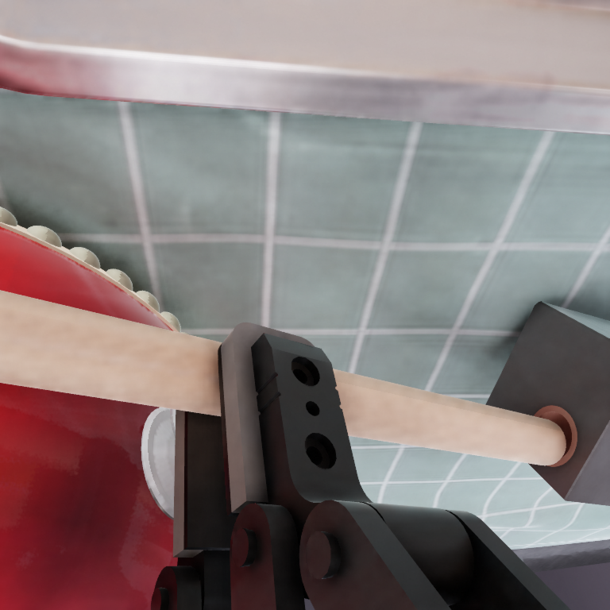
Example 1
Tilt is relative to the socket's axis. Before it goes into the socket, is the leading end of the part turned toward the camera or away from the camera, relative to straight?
away
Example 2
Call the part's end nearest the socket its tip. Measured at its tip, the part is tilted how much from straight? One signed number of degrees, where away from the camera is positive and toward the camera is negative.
+12°
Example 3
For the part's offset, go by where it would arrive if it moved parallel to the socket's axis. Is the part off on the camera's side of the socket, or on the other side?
the camera's side
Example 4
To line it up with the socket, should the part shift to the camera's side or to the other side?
the other side
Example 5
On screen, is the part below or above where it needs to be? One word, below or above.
below
